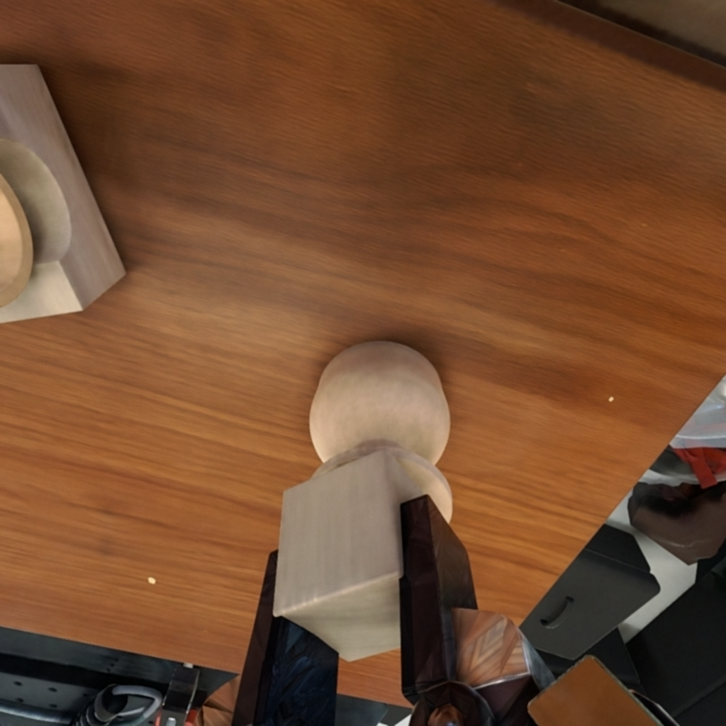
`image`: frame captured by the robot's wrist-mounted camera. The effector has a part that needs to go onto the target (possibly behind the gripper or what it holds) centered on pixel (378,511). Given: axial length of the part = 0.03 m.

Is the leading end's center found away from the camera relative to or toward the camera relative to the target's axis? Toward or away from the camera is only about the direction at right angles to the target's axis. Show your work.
Leading end at (363, 499), target at (378, 511)
Gap along the axis ≈ 8.9 mm
Pushed straight on, it lands at (364, 474)
Its miss has a component of 36.8 px toward the camera
Scale that way ≈ 2.69 px/mm
Offset = 36.8 / 2.69 = 13.7 mm
Final answer: toward
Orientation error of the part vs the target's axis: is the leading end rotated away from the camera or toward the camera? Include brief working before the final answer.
If it were straight, the part would be seen about 46° from end-on
It's seen about 54° from end-on
Its rear end leans 54 - 46 = 8° away from the camera, so its leading end points toward the camera
Final answer: toward
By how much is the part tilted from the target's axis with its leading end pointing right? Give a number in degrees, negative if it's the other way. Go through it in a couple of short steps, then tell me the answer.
Leading end at (363, 499)
20 mm back along its center line: (366, 578)
If it were straight, that would be at (359, 570)
The difference has a component of 7.0 px right
At about 4.68 px/mm, that's 7.0 / 4.68 = 1.5 mm
Its rear end leans asin(1.5 / 20) = 4° that way, so its leading end points left
Final answer: -4
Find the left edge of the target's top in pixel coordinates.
(303, 508)
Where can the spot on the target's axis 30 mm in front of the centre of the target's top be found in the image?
(376, 614)
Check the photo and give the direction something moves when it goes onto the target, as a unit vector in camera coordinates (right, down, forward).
[0.04, -0.51, 0.86]
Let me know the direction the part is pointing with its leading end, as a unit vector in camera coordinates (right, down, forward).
[-0.04, -0.63, 0.78]
